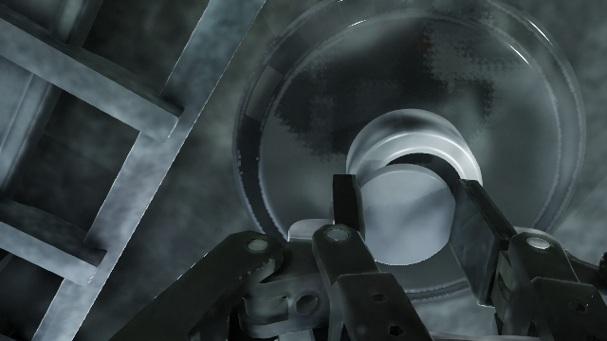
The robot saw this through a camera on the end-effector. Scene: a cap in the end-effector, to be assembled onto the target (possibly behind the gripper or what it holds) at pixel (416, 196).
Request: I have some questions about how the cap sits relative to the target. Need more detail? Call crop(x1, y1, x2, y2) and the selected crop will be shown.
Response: crop(240, 60, 500, 320)
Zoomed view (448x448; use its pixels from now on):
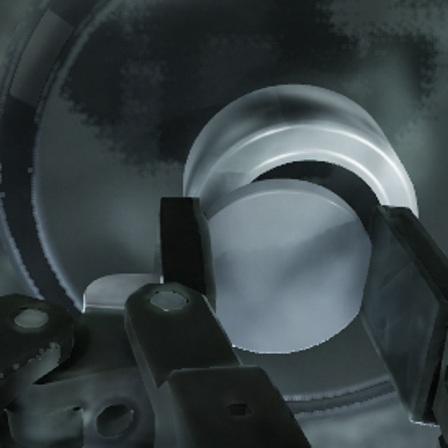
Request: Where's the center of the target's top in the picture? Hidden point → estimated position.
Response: (303, 234)
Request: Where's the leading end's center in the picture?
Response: (274, 261)
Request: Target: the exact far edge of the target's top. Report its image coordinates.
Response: (323, 305)
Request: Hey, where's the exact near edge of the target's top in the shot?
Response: (283, 159)
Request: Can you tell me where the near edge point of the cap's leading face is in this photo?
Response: (251, 180)
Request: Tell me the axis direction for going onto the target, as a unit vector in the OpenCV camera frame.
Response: [0.06, -0.38, 0.92]
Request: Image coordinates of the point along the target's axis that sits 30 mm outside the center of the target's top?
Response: (328, 312)
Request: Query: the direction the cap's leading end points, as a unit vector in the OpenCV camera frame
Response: [0.02, -0.42, 0.91]
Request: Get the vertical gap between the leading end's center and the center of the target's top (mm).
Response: 8 mm
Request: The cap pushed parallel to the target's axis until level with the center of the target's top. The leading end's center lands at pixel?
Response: (270, 243)
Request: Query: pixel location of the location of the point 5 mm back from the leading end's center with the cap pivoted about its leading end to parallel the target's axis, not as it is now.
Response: (277, 273)
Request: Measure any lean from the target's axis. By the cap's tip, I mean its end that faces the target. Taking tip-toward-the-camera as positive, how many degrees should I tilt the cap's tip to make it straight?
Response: -3 degrees
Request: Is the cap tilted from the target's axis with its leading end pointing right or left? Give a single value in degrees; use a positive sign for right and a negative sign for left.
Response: -2
